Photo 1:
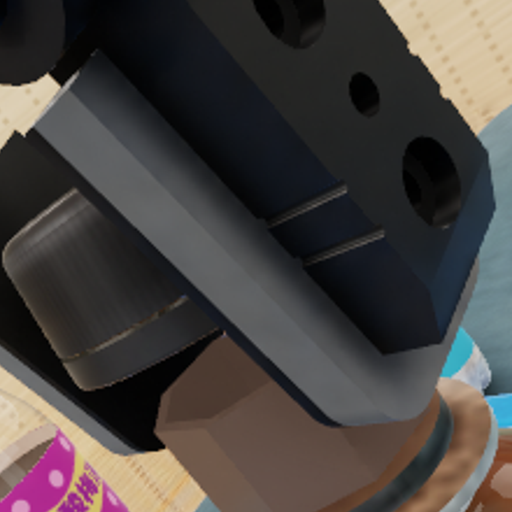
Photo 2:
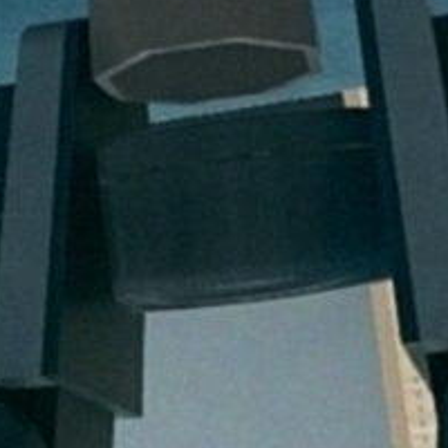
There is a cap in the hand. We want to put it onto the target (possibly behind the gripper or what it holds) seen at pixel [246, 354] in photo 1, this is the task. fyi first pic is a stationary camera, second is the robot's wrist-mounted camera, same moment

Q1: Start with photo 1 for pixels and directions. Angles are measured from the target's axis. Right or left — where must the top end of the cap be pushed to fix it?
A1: It must be pushed to the left.

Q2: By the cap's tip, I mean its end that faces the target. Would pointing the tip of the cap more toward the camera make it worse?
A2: Yes

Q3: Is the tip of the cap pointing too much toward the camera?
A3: Yes

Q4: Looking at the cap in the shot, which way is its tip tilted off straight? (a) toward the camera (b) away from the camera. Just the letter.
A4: a

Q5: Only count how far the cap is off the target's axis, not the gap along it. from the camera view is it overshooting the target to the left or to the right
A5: to the left

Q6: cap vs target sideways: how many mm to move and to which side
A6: 1.0 mm, right

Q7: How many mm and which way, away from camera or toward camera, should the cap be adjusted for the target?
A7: 2.3 mm toward the camera.

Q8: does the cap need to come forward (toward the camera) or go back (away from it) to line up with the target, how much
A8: forward, 2.3 mm

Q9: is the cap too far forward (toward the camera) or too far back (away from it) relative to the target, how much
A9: too far back, 2.3 mm
